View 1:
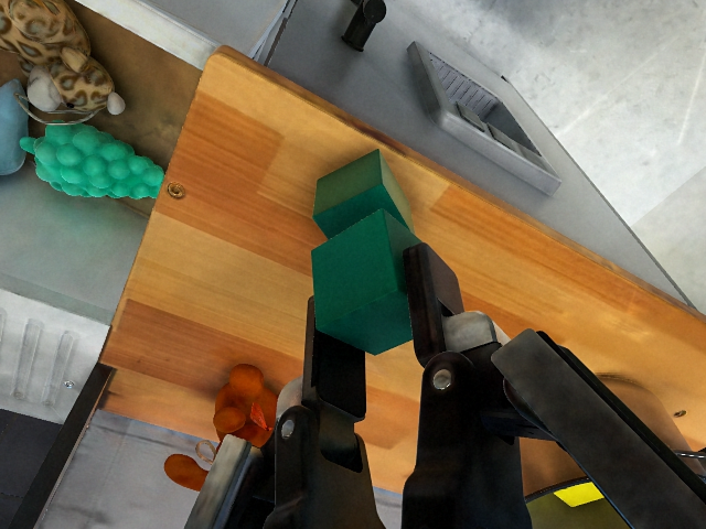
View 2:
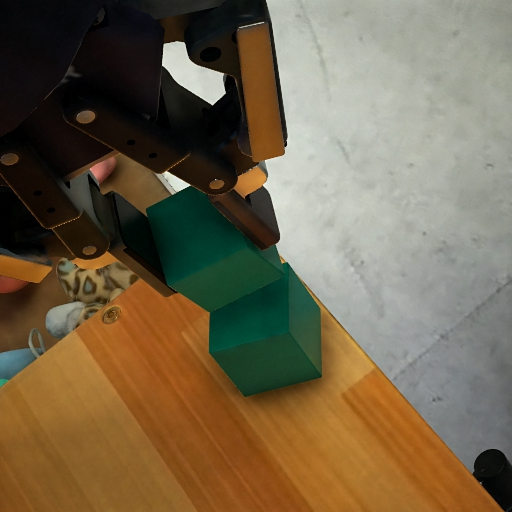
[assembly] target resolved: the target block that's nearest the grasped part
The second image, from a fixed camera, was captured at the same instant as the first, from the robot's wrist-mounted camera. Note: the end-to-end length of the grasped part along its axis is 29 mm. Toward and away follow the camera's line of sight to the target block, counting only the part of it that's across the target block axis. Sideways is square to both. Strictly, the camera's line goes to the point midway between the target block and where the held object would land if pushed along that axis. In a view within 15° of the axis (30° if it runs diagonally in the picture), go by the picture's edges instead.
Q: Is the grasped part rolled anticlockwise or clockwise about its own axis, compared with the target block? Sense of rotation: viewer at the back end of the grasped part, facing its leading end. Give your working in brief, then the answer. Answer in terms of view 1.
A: Across its leading end, its midline runs from (338, 267) to (408, 228)
Matched to the target block, that would run from (334, 264) to (412, 232)
So it's rolled about 10° anticlockwise
Answer: Anticlockwise

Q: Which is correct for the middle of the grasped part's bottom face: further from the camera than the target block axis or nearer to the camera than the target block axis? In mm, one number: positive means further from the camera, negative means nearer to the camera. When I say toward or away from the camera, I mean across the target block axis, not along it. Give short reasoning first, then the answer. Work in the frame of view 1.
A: View 1: leading end at (372, 249), target block at (365, 230)
View 2: leading end at (235, 256), target block at (248, 306)
Let g be the gap along the axis, d the offset away from view 1's camera, and s the offset to the right in view 1
s ≈ 2.0 mm
In view 1 it looks 6.1 mm out along the axis: 0.57 g + 0.82 d - 0.01 s = 6.1
In view 2 it looks 15.4 mm out along the axis: 0.69 g - 0.41 d - 0.59 s = 15.4
Solving: g = 20.1 mm, d = -6.5 mm
Answer: -6.5

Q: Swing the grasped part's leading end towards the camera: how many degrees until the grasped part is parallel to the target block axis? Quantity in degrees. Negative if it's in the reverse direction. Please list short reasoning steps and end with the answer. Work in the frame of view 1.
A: If it were straight, the grasped part would be seen about 37° from end-on
It's seen about 53° from end-on
Its back end leans 53 - 37 = 16° further from the camera, so its leading end points nearer to the camera
Answer: -16

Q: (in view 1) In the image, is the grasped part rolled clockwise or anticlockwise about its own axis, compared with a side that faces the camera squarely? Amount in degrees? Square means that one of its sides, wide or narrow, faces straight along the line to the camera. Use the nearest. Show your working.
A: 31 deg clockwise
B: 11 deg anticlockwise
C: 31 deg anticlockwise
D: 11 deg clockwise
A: Across its leading end, its midline runs from (338, 267) to (408, 228)
Square to the camera, that would run from (328, 256) to (415, 241)
So it's rolled about 31° anticlockwise
Answer: C

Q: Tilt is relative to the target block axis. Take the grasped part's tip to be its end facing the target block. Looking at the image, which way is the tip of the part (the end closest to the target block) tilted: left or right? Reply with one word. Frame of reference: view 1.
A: left

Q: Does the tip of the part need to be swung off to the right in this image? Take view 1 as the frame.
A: Yes.

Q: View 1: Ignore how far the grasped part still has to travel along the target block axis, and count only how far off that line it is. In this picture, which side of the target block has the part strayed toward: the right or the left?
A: It has strayed toward the right.

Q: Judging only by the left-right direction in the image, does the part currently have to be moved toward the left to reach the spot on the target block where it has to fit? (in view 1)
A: Yes
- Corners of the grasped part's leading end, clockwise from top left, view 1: (309, 250), (381, 206), (431, 248), (363, 283)
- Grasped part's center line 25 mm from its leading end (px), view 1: (382, 315)
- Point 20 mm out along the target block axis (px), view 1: (366, 264)
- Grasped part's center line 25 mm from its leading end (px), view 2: (200, 231)
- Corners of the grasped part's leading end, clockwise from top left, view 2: (186, 238), (261, 200), (286, 276), (209, 313)
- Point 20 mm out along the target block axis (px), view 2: (222, 272)
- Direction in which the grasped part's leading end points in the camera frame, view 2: [0.43, 0.32, 0.84]
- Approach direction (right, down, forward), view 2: [0.41, 0.57, 0.71]
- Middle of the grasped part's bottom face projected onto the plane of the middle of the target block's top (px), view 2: (260, 291)
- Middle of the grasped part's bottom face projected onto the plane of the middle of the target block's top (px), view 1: (370, 215)
